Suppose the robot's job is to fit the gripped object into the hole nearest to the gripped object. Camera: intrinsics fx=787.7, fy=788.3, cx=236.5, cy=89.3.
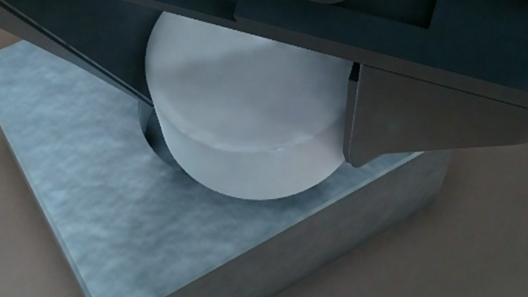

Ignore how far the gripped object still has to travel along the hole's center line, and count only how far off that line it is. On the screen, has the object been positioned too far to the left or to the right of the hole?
It has been positioned too far to the right.

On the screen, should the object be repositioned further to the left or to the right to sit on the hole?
It should be repositioned further to the left.

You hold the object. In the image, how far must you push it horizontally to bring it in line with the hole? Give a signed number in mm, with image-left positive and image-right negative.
+4.9 mm

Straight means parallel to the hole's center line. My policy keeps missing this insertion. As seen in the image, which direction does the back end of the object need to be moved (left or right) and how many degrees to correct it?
Right, 3 degrees

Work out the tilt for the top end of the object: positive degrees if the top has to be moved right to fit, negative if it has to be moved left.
+3°

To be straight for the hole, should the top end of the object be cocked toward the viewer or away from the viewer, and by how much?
Away from the viewer, 8°

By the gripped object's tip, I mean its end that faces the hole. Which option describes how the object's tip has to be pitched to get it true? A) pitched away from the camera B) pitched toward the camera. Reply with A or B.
B

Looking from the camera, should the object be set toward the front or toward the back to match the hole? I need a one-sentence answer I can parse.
It should be set toward the back.

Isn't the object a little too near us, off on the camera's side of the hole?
Yes
